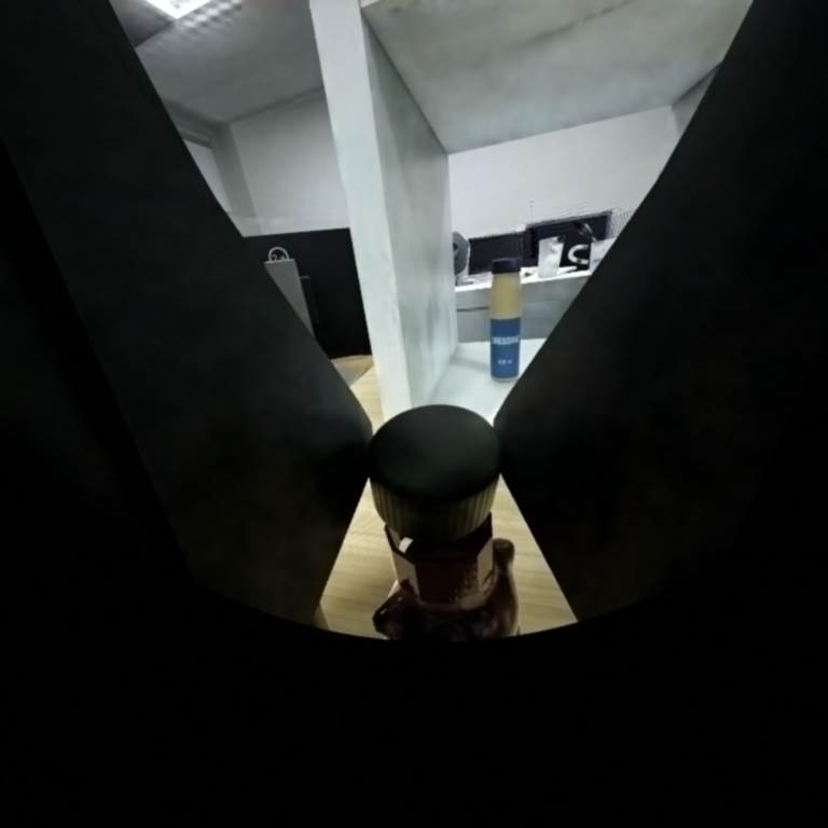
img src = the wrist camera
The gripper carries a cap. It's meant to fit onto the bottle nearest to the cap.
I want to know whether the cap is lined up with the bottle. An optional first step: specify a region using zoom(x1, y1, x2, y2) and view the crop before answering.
zoom(300, 390, 520, 610)
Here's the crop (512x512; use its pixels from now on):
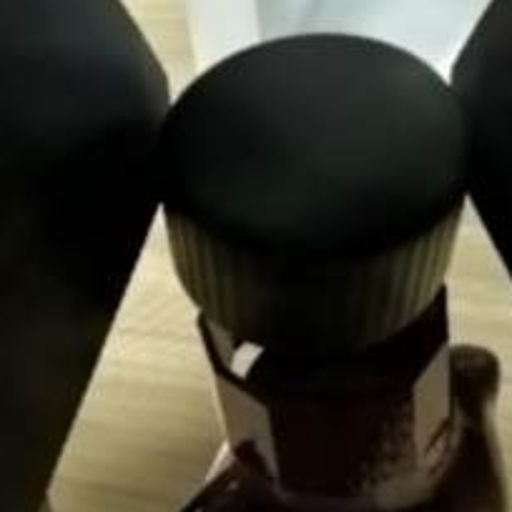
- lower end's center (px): [311, 220]
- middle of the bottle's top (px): [320, 303]
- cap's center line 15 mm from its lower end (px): [310, 148]
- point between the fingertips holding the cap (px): [300, 106]
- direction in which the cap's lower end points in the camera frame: [0.05, 0.74, 0.67]
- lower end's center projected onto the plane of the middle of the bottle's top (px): [316, 272]
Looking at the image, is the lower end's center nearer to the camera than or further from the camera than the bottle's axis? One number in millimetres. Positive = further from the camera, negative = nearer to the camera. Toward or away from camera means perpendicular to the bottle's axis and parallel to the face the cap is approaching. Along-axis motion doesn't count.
5.8
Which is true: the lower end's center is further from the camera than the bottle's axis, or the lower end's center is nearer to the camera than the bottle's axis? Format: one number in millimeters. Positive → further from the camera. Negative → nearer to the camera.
5.8
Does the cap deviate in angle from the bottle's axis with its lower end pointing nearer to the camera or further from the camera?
further
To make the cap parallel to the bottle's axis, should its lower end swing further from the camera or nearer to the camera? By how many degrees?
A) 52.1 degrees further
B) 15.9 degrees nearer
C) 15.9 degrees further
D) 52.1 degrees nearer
B
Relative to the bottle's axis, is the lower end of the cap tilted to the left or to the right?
left
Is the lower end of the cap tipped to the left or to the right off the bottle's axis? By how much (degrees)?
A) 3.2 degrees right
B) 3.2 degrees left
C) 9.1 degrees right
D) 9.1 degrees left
B
